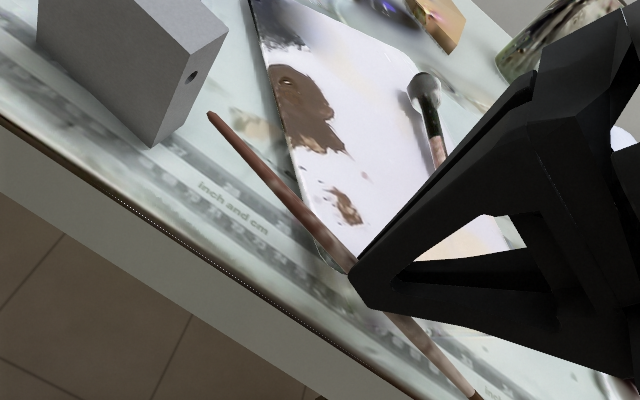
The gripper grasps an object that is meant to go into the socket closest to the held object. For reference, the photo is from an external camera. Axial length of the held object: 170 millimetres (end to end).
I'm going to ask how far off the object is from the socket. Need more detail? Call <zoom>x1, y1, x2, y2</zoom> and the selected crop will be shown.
<zoom>130, 60, 300, 230</zoom>
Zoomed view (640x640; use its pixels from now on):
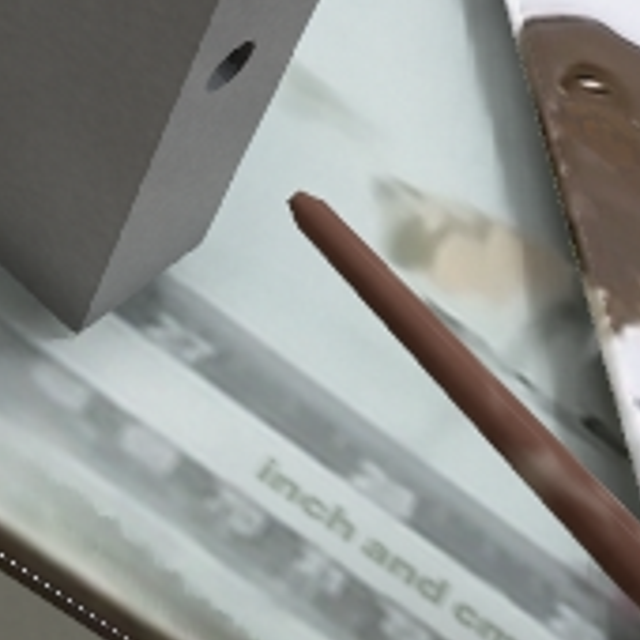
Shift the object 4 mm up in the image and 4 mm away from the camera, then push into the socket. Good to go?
Not yet. Swing the object's back end 3° up in the image and 4° toward the camera, pivoting on its leading end. Then make that move, and push it straight in.
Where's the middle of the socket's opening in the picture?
(230, 66)
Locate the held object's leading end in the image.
(293, 196)
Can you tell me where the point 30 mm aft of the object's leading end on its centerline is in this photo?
(541, 460)
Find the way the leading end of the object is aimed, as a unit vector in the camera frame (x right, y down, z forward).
[-0.67, -0.73, -0.12]
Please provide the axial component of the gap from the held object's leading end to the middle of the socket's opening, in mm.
12 mm
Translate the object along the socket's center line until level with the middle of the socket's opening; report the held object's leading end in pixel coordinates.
(186, 94)
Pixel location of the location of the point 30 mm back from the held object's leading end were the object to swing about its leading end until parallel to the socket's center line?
(556, 446)
